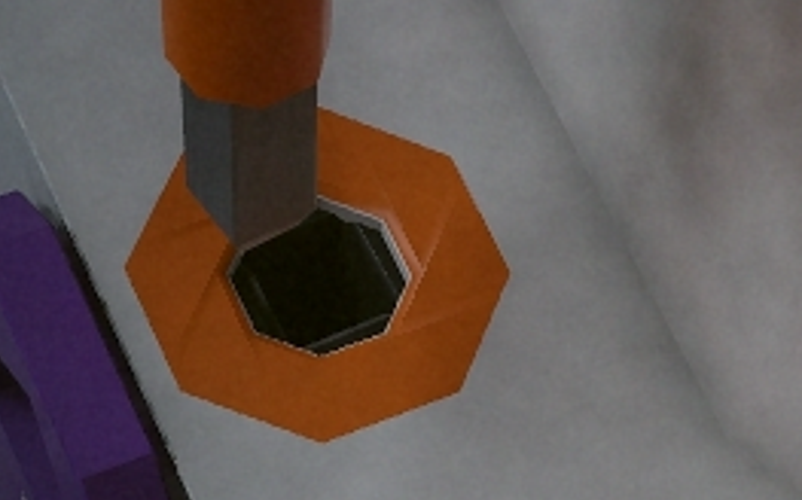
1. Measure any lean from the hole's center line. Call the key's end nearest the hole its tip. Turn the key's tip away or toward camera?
away
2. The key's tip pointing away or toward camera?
toward
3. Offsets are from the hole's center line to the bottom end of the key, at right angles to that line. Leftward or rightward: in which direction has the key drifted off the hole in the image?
Leftward
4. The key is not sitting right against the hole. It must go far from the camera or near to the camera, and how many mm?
Far from the camera, by 4.9 mm.
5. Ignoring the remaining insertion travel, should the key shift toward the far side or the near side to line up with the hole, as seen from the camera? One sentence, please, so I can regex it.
It should shift toward the far side.
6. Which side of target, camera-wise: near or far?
Near.
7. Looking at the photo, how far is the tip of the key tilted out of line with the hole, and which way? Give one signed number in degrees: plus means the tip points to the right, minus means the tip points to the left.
3.3°
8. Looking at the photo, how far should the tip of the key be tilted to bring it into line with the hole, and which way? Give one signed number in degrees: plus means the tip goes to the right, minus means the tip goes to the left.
-3.3°
